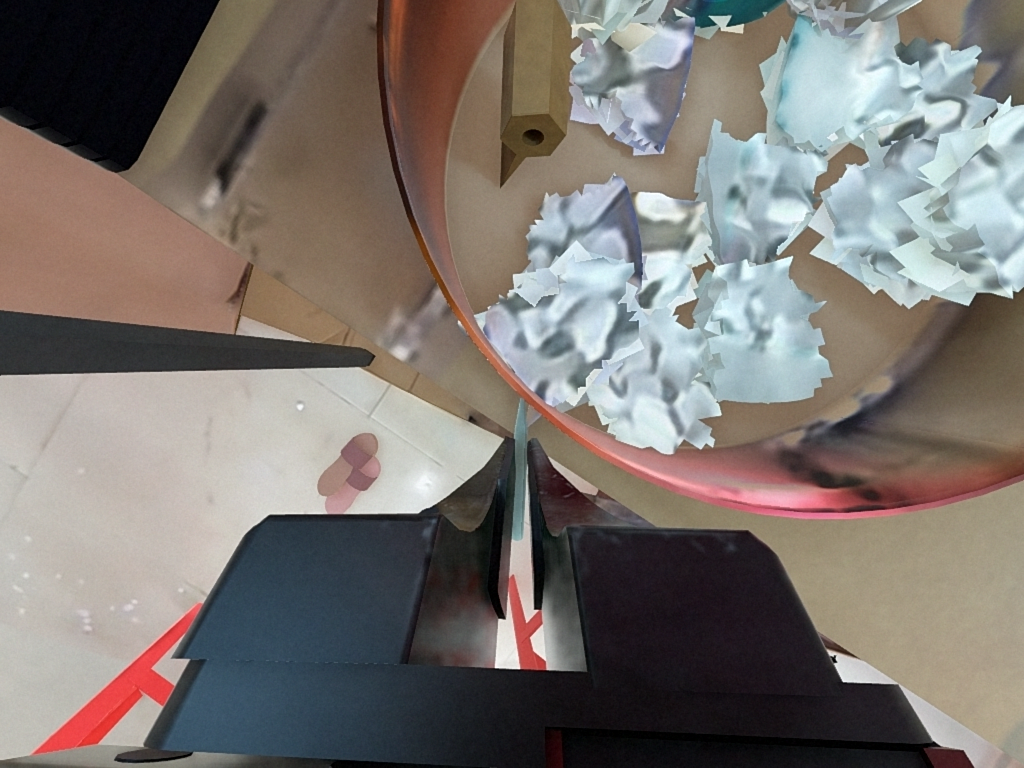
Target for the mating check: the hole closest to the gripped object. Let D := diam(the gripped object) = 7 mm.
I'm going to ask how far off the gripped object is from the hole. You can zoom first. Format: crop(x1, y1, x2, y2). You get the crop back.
crop(290, 20, 760, 490)
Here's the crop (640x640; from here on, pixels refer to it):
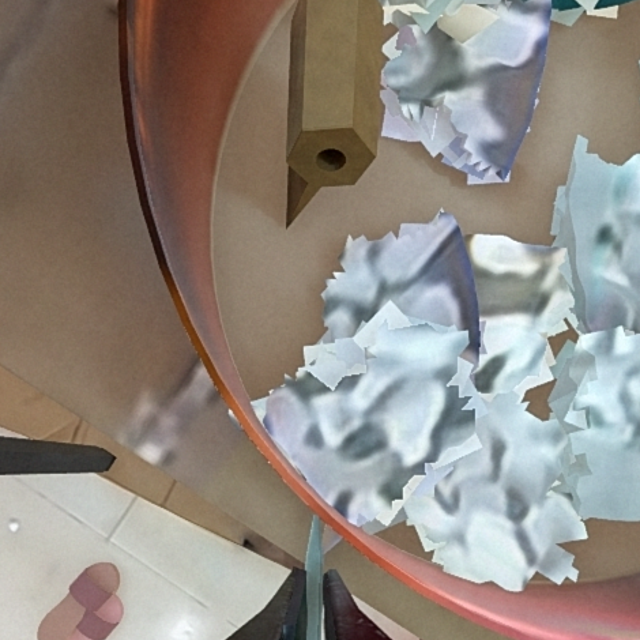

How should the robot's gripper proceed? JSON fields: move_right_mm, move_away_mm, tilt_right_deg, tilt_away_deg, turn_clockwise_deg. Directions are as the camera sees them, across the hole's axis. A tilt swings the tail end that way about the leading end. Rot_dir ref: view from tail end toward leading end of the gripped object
{"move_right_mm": -0.3, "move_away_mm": -2.6, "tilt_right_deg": 0, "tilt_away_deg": -15, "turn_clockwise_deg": 0}
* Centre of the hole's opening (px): [330, 160]
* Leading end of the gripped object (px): [316, 514]
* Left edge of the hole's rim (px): [315, 160]
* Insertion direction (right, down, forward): [0.04, -1.00, -0.07]
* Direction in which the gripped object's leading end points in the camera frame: [0.03, -0.95, -0.32]
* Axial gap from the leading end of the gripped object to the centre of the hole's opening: 109.1 mm
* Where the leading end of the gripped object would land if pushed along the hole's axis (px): [331, 166]
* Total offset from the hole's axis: 2.6 mm
